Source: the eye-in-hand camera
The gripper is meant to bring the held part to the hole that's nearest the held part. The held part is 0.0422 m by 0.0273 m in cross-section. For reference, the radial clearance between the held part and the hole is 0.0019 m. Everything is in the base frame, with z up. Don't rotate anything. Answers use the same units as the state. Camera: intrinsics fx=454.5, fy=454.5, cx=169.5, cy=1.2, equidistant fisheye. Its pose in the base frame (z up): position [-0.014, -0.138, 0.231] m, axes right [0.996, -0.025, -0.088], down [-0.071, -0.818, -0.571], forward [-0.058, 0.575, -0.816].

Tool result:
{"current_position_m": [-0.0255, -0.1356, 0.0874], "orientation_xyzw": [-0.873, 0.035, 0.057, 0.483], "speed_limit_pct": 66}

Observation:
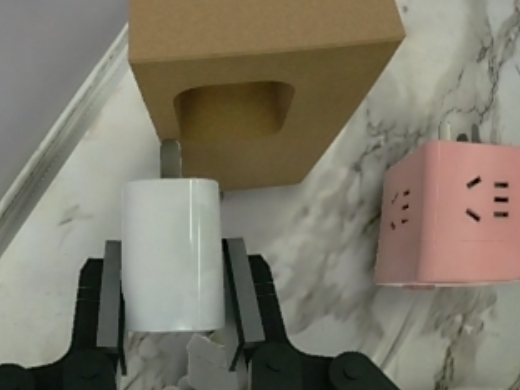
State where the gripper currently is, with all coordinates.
[-0.0255, -0.1356, 0.0874]
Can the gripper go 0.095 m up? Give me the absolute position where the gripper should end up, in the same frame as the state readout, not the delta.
[-0.0255, -0.1356, 0.1824]
